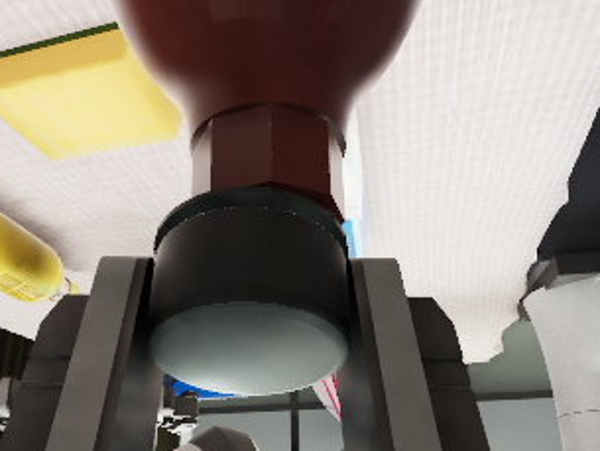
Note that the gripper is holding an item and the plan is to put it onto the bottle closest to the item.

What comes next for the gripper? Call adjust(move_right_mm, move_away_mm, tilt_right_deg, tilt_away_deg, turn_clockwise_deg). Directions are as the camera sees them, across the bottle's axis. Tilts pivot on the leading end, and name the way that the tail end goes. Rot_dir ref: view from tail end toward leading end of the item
adjust(2.7, -1.7, 1, 13, 0)
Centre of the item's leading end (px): (251, 254)
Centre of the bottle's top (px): (268, 221)
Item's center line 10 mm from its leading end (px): (249, 309)
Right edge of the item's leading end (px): (347, 255)
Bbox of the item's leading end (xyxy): [154, 186, 348, 305]
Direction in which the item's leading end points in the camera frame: [0.01, -0.86, 0.51]
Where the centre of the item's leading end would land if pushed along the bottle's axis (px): (251, 226)
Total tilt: 14°
